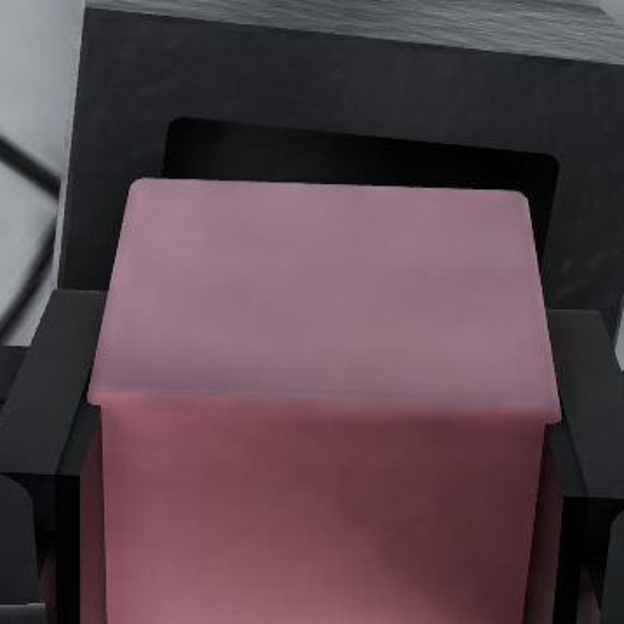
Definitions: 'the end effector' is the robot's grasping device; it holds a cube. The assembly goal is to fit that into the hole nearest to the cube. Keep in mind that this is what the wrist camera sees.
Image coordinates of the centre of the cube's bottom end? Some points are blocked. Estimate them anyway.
[322, 343]

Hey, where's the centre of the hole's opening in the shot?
[340, 316]

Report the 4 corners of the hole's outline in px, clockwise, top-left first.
[168, 115], [561, 155], [497, 501], [127, 472]

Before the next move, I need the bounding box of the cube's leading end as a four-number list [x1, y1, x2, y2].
[129, 172, 528, 498]

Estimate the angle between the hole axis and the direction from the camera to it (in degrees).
22.3

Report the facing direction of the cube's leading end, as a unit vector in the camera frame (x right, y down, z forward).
[0.04, -0.51, 0.86]

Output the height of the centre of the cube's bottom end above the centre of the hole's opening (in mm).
11.6

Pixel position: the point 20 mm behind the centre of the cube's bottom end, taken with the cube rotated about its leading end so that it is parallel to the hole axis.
[352, 439]

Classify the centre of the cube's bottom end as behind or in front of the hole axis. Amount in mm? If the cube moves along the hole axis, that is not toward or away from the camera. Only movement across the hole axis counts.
3.0 mm in front

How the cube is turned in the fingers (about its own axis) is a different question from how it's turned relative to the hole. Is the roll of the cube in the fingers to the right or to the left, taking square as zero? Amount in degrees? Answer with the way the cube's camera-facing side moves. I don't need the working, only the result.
0.2° left

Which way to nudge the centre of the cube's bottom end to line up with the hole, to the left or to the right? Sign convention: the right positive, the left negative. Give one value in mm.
2.2

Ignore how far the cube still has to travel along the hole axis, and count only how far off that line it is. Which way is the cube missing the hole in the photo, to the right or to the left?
It's missing it to the left.

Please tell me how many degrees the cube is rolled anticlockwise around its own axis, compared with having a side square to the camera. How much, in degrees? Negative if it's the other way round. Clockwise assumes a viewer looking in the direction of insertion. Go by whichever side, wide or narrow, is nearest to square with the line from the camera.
-0.7

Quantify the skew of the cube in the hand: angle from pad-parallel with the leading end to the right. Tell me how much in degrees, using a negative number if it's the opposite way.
-0.2

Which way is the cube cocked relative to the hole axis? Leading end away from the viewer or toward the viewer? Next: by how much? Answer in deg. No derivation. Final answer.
8.1° toward

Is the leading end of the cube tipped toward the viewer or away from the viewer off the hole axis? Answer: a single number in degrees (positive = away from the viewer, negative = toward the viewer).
-8.1

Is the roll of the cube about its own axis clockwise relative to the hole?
No

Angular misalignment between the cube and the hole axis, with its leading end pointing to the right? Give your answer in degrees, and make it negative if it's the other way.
10.0

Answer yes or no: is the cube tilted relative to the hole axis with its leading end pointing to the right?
Yes
